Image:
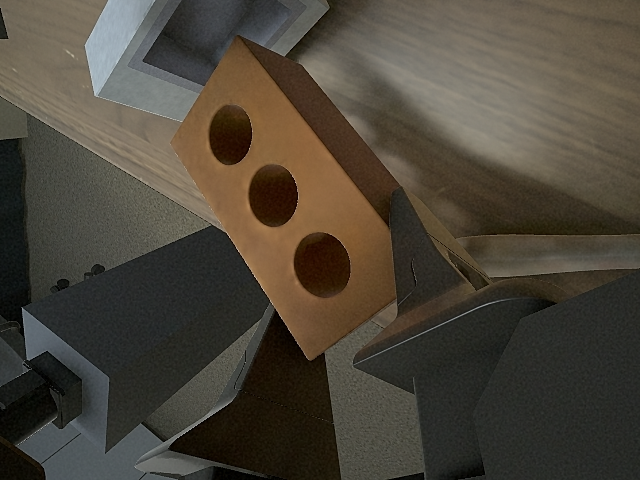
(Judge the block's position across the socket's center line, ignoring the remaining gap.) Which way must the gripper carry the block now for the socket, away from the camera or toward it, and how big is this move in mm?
Toward the camera, 4.8 mm.
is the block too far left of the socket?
yes
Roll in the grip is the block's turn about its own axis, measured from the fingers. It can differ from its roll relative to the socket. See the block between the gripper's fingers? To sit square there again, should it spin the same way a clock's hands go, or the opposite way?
It should spin the opposite way to a clock's hands, by 5°.
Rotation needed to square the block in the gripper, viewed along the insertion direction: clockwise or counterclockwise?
Counterclockwise
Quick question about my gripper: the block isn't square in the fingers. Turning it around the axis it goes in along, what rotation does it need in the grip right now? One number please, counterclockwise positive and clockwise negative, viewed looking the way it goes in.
5°
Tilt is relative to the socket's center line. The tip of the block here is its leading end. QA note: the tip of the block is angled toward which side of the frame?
Left
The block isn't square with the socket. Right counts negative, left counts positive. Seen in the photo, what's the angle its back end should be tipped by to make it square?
15°
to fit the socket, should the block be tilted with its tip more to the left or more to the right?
right
